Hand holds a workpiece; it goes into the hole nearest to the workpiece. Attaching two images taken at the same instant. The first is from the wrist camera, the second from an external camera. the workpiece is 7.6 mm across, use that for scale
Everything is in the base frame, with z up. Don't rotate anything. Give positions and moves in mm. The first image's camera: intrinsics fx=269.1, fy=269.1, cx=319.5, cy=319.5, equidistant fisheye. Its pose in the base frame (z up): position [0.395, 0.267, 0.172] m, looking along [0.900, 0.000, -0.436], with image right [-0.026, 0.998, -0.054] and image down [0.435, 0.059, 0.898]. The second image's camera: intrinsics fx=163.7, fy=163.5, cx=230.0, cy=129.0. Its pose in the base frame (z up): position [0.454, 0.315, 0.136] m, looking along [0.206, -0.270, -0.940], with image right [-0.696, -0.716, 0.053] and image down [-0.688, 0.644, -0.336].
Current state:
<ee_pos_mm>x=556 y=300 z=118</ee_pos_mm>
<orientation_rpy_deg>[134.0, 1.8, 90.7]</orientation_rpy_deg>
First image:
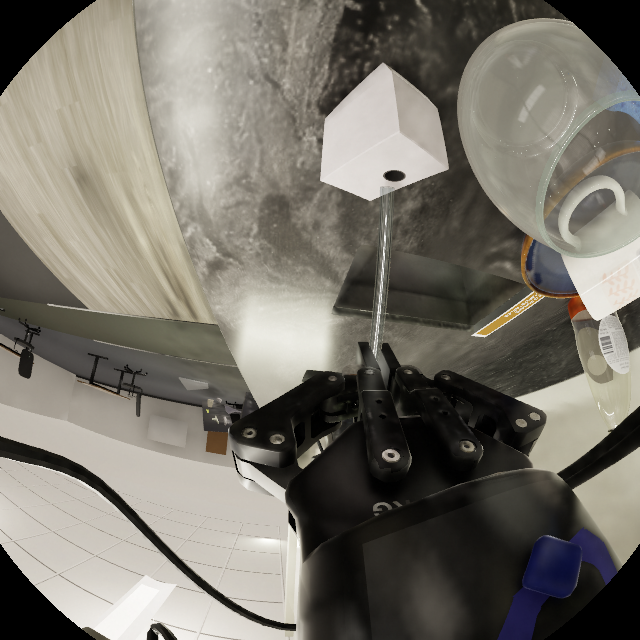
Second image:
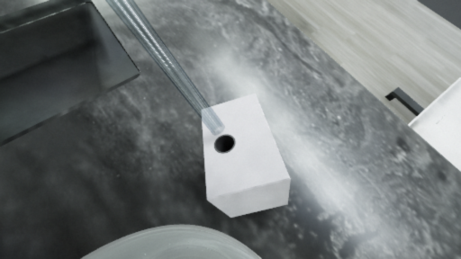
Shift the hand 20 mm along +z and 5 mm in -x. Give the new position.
x=551 y=300 z=138
